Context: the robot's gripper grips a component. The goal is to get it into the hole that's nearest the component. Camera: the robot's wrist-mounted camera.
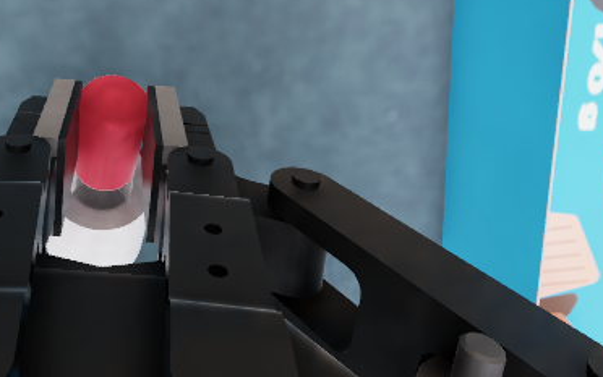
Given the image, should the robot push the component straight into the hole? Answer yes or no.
Yes. It's lined up and straight, so guide it straight in.

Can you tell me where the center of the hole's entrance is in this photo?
[101, 181]

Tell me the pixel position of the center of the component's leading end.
[104, 165]

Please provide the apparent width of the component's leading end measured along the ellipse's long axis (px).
63

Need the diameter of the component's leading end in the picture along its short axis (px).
53

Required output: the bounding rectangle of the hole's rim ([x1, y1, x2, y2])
[69, 155, 132, 210]

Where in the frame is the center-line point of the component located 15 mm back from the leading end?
[109, 133]

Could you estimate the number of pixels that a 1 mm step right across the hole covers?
3.4

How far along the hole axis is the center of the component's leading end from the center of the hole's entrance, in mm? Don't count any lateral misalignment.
8.3 mm

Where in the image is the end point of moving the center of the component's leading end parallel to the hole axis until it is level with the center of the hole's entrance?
[102, 182]

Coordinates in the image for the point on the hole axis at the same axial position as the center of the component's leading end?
[103, 165]

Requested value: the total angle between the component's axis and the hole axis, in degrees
0.4
